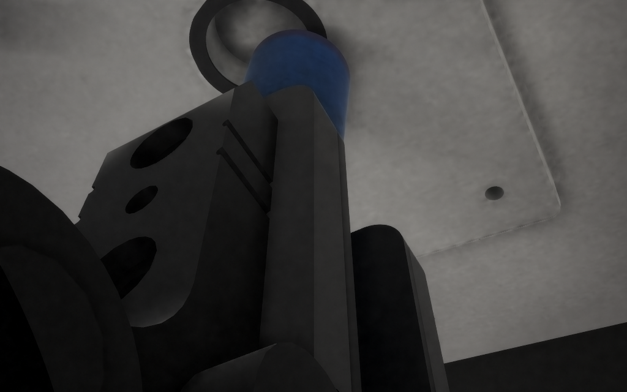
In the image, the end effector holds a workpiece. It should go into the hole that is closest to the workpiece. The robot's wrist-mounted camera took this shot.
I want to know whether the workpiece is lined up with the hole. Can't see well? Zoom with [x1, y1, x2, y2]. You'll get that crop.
[150, 0, 500, 350]
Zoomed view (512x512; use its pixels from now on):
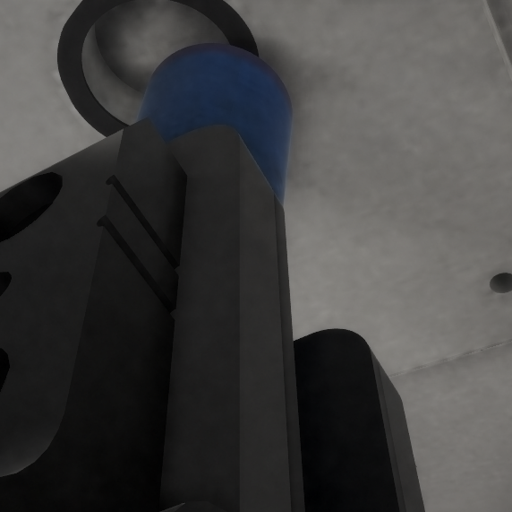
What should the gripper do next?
Move the workpiece 7 mm left. Then push it straight in.
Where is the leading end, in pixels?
(219, 109)
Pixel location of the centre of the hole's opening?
(158, 69)
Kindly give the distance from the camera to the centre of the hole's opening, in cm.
10.7 cm
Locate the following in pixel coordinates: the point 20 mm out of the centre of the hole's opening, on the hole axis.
(127, 174)
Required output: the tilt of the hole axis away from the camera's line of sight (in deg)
30
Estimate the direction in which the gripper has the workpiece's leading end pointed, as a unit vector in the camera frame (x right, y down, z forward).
[0.10, -0.66, 0.74]
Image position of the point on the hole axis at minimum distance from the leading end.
(151, 92)
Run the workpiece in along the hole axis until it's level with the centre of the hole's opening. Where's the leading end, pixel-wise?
(223, 87)
